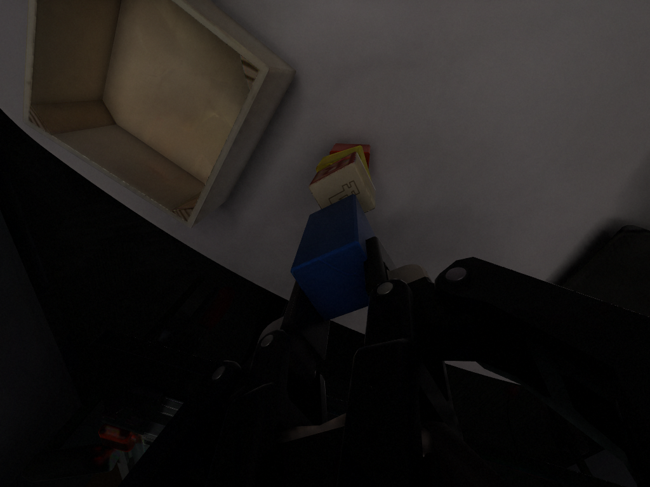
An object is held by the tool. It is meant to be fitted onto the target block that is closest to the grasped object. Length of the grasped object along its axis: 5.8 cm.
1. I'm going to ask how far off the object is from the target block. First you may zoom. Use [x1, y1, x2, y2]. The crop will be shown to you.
[240, 140, 460, 360]
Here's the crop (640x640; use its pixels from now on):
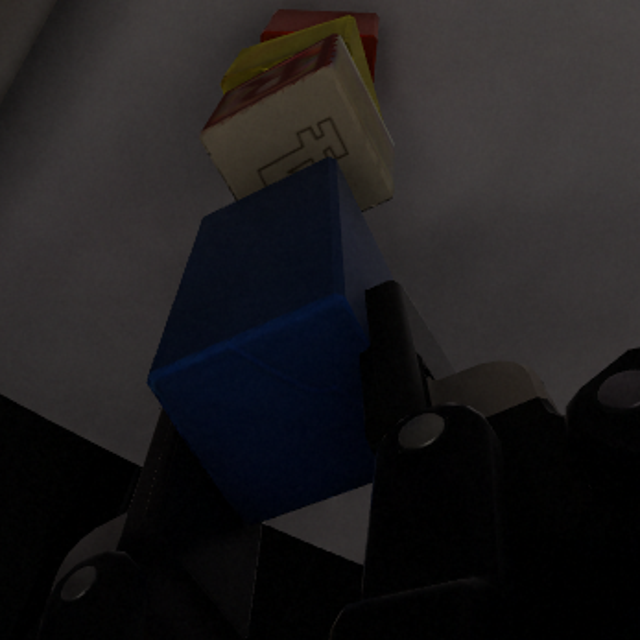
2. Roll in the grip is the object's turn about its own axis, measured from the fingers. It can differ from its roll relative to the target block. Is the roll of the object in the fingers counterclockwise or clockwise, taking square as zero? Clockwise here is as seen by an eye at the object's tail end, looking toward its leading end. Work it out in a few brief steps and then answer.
Across its leading end, its midline runs from (232,278) to (365,218)
Square in the fingers, that would run from (234,281) to (364,215)
So it's rolled about 3° clockwise
Answer: Clockwise
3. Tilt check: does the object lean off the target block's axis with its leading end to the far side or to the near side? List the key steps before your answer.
Leading end at (297,249)
50 mm back along its center line: (289,389)
If it were straight, that would be at (261,405)
The difference has a component of 20.9 px to the near side
At about 5.5 px/mm, that's 20.9 / 5.5 = 3.8 mm
Its tail end leans asin(3.8 / 50) = 4° that way, so its leading end points to the far side
Answer: Far side
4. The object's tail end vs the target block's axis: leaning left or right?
Right
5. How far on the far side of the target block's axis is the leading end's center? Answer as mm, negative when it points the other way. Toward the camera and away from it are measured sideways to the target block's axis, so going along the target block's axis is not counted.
13.9
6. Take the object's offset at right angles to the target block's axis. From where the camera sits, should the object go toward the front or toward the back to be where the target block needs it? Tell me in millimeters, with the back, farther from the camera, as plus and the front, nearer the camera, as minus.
-13.9 mm
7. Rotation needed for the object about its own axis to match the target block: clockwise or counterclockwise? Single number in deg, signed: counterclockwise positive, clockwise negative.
1
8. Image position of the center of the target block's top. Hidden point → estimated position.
(296,167)
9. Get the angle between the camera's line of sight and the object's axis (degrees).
24°
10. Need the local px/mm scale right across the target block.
5.1
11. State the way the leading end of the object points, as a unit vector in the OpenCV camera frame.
[0.08, -0.46, 0.89]
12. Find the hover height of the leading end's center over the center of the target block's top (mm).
7.1 mm
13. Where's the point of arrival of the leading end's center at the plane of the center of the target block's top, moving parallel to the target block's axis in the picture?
(301,233)
